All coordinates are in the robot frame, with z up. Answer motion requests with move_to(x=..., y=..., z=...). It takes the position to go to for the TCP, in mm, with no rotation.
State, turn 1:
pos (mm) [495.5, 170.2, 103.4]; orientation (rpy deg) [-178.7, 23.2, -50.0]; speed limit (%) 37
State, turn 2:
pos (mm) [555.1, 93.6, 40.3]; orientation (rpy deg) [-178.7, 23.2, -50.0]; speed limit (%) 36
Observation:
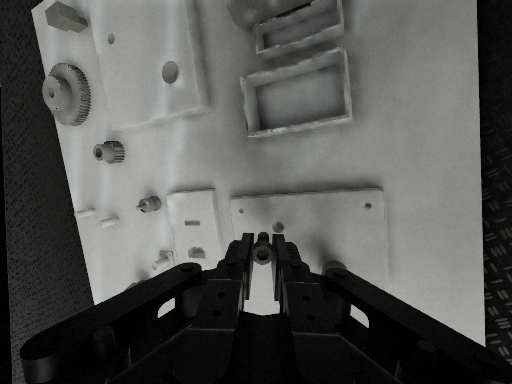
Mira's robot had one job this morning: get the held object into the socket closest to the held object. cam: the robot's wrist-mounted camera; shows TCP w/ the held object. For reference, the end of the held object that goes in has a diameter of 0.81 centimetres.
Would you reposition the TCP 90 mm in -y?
move_to(x=555.1, y=3.6, z=40.3)
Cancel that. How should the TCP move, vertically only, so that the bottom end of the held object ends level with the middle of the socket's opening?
move_to(x=555.1, y=93.6, z=27.4)
